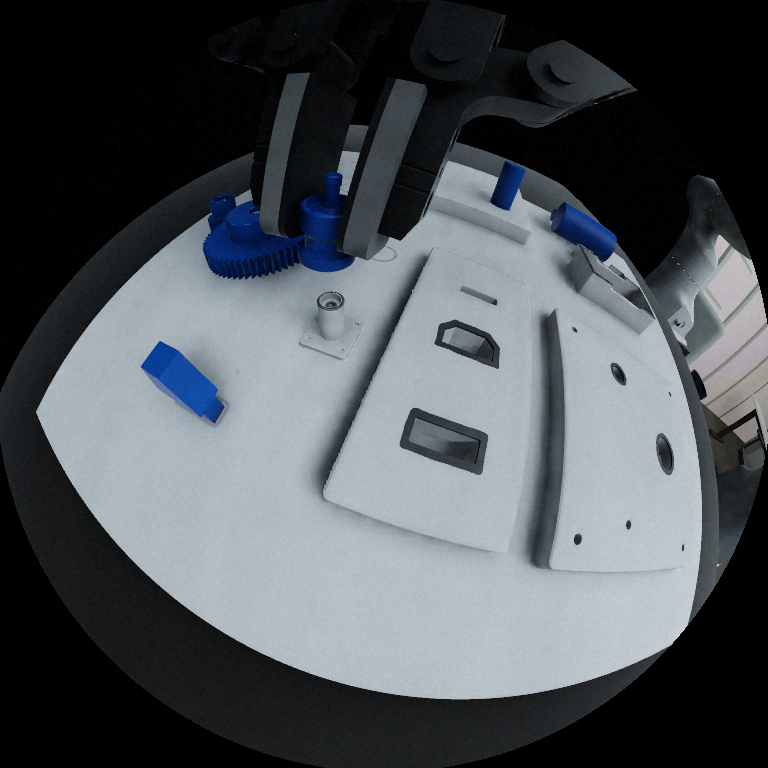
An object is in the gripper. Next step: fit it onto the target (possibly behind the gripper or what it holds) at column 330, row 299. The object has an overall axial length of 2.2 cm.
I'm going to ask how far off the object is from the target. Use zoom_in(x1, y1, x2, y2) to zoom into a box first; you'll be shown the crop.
zoom_in(230, 120, 440, 330)
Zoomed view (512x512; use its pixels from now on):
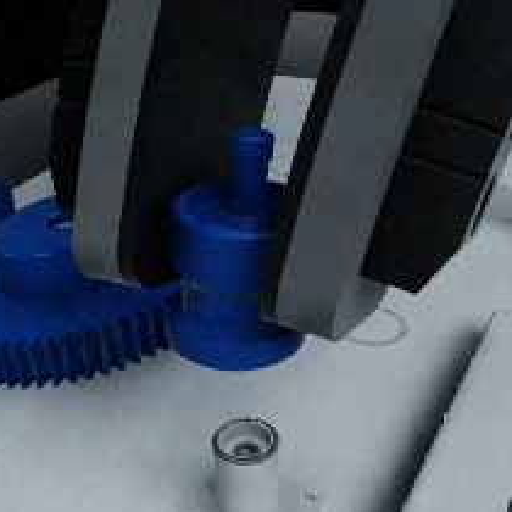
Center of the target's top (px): [245, 438]
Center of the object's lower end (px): [236, 331]
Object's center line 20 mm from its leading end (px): [251, 154]
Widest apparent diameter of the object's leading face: 140 px
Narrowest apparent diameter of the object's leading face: 79 px
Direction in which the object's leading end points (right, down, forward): [-0.19, 0.46, 0.87]
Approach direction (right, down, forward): [-0.12, 0.49, 0.86]
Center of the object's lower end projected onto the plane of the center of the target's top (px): [240, 446]
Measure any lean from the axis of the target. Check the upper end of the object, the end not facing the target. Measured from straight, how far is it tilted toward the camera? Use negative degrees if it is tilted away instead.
2°
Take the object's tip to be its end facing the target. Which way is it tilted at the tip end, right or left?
left
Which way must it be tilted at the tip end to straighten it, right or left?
right
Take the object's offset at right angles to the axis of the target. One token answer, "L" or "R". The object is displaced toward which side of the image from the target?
L
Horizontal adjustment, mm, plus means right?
1 mm
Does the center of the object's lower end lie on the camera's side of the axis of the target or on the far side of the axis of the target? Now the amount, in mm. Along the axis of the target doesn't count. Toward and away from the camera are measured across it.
Camera's side, 1 mm
